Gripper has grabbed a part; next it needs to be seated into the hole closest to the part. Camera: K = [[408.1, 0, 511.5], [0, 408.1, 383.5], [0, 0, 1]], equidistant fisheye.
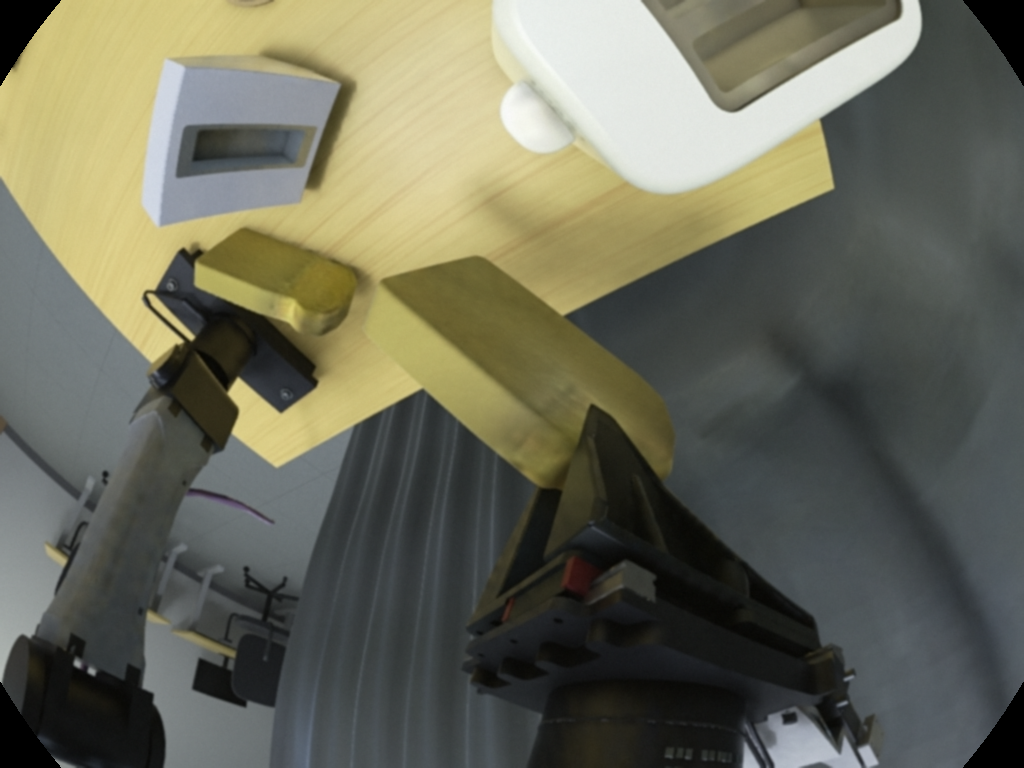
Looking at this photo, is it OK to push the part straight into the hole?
No. Shift the part 4.4 mm up in the image and 8.6 mm toward the camera. Then guide it straight in.
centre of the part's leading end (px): (425, 284)
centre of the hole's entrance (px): (250, 147)
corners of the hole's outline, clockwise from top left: (197, 129), (306, 129), (295, 164), (190, 171)
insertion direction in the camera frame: [-0.78, -0.62, 0.10]
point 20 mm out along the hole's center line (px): (264, 156)
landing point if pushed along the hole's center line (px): (254, 158)
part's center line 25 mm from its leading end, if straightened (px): (464, 314)
